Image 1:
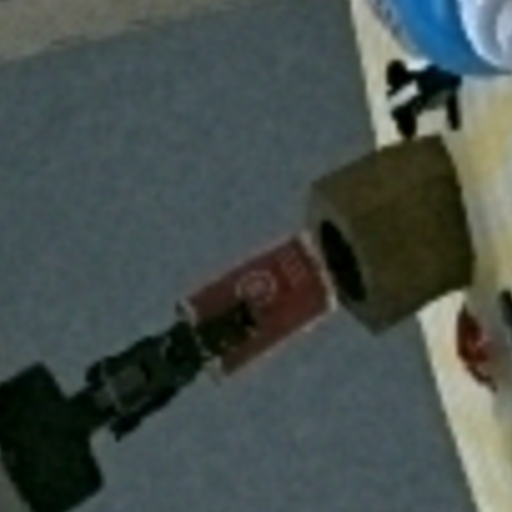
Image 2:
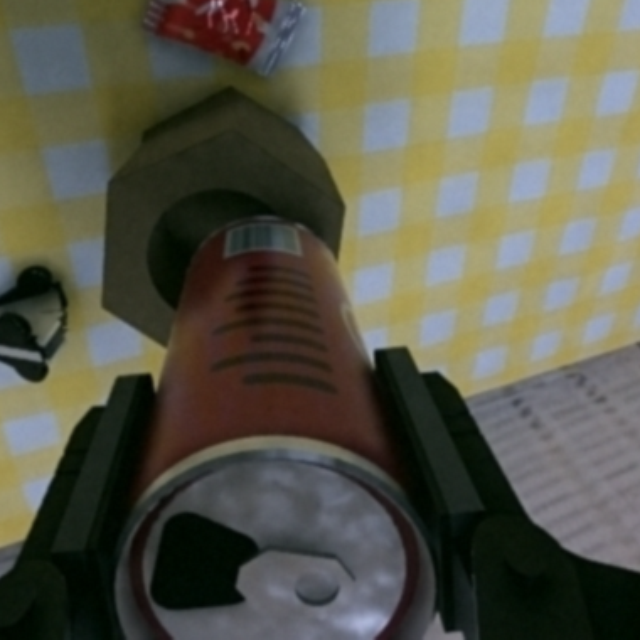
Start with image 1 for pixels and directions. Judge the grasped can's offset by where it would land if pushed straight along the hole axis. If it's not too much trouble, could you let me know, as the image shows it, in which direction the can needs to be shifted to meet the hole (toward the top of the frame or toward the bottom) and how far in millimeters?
Toward the bottom of the frame, 2 mm
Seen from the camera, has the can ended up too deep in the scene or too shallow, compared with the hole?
Too deep
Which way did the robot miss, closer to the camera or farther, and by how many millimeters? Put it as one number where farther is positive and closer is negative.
+15 mm
